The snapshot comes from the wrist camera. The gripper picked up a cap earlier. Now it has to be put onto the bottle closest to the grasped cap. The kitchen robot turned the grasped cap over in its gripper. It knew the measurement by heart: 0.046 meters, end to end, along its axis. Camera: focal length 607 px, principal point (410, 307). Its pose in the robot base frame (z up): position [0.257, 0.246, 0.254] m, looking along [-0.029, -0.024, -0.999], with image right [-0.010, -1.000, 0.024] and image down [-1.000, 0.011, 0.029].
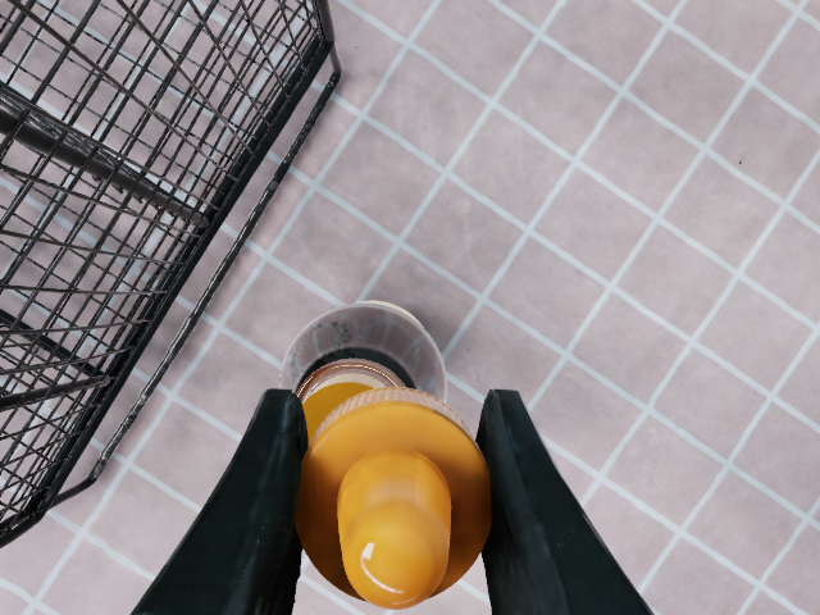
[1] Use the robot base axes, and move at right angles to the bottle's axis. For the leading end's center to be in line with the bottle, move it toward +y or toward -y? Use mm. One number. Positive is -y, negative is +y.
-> -10.2
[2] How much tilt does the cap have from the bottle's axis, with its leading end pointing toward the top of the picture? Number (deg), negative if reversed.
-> -5
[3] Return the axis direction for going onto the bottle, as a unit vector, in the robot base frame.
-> [0.00, 0.00, -1.00]
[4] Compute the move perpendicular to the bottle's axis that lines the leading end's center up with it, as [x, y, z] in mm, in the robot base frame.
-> [0.2, 10.2, 0.0]
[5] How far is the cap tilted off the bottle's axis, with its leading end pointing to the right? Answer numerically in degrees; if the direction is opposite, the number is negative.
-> 0
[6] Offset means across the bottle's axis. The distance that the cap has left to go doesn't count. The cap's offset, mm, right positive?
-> 10.2 mm
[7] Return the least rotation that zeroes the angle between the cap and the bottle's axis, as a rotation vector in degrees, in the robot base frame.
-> [0, -5, 0]
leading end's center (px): (393, 475)
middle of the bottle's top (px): (347, 439)
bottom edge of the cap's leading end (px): (393, 566)
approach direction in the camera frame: [-0.02, -0.03, 1.00]
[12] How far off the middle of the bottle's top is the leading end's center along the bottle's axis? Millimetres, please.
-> Hard to tell from nearly end-on: roughly 21 to 35 mm. A side view would settle it.
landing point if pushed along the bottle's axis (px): (393, 439)
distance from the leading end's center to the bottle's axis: 10.2 mm
